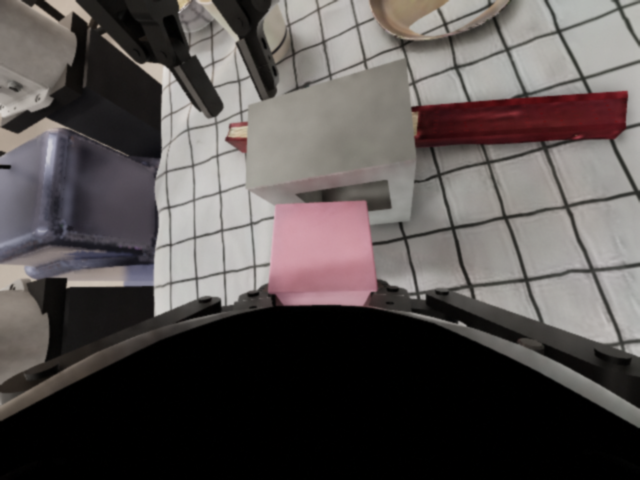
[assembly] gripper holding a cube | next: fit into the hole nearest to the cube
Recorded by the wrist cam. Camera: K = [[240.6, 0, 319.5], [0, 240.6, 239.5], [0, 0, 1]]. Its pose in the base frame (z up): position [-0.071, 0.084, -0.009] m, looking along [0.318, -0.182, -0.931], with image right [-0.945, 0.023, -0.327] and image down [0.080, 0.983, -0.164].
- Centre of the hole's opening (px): [348, 202]
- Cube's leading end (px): [321, 225]
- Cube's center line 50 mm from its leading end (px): [323, 303]
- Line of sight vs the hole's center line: 71°
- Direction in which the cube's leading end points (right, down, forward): [-0.02, -0.88, 0.47]
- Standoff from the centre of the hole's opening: 15 mm
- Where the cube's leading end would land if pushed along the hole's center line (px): [321, 202]

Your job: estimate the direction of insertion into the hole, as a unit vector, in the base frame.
[0.00, -1.00, 0.00]

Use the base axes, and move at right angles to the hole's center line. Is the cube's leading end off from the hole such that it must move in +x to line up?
No

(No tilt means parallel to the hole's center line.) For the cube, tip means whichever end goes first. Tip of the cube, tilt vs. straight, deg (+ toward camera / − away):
-17°

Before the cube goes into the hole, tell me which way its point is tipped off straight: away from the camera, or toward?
Away

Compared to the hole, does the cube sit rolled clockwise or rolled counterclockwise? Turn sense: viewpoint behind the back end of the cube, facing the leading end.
Clockwise

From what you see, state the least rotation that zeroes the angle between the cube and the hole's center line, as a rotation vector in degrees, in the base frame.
[-17, 0, -5]

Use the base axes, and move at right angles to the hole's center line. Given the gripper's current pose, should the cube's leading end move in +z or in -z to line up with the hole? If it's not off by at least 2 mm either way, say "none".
-z

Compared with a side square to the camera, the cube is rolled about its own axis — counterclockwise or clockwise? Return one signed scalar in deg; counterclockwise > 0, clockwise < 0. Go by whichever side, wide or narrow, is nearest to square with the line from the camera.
1

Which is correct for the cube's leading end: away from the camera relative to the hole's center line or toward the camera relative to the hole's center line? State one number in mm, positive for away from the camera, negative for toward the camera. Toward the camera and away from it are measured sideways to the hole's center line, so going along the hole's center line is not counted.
-2

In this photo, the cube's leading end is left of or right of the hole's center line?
Left

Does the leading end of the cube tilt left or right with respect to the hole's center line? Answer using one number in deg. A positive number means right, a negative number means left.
-1
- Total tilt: 17°
